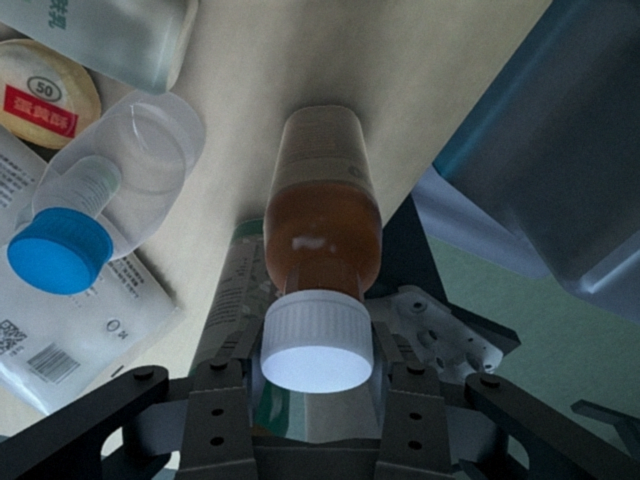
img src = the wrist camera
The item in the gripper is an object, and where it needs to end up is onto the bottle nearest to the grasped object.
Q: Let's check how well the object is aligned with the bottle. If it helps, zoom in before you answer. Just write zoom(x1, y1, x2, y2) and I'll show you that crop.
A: zoom(240, 250, 430, 440)
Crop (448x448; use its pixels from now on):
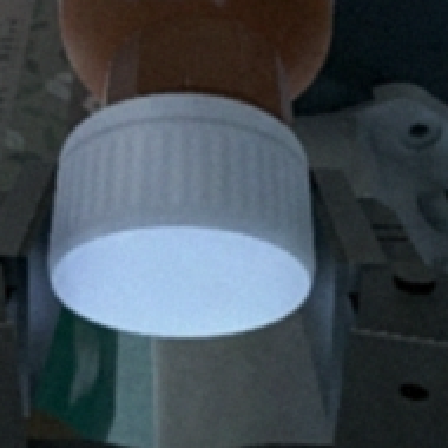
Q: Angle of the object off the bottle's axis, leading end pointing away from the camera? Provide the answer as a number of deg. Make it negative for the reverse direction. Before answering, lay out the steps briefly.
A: If it were straight, the object would be seen about 49° from end-on
It's seen about 59° from end-on
Its rear end leans 59 - 49 = 10° away from the camera, so its leading end points towards the camera
Final answer: -10
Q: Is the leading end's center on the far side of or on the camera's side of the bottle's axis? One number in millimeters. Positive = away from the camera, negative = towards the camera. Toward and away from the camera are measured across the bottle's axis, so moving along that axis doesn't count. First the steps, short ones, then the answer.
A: Leading end at (183, 160), bottle at (196, 156)
Gap along the axis ≈ 5.7 mm
Pushed straight on, it lands at (183, 133)
Its miss has a component of 22.9 px towards the camera
Scale that way ≈ 4.14 px/mm
Offset = 22.9 / 4.14 = 5.5 mm
Final answer: -5.5
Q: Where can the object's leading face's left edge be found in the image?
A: (61, 158)
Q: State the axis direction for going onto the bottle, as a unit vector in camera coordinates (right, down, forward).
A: [0.01, -0.61, 0.79]
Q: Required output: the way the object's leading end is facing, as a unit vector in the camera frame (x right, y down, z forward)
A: [0.01, -0.74, 0.67]
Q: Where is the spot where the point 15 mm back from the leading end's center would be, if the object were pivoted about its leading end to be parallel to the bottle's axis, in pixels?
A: (182, 239)
